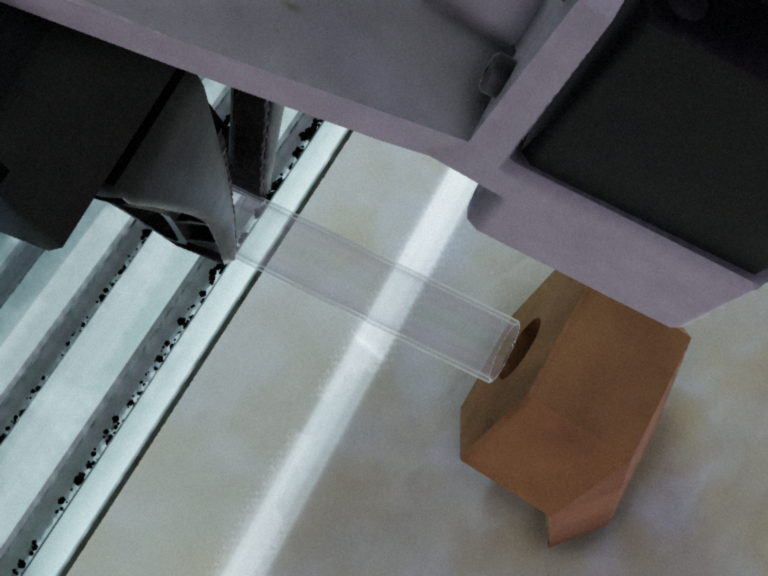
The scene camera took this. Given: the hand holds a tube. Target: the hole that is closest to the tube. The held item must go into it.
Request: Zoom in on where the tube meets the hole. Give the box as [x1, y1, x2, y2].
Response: [240, 160, 590, 510]
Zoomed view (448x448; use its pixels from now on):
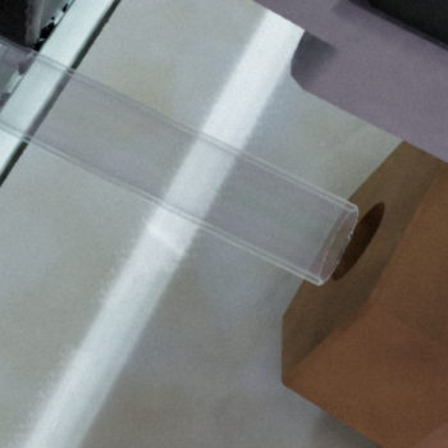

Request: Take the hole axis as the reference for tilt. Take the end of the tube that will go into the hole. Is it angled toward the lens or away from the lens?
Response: Toward the lens
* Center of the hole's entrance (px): (357, 241)
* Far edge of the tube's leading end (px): (331, 241)
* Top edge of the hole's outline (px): (383, 201)
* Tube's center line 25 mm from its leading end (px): (207, 182)
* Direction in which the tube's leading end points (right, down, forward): [0.90, 0.44, 0.03]
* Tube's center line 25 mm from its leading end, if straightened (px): (215, 167)
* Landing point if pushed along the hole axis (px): (351, 254)
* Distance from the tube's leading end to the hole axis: 3 mm
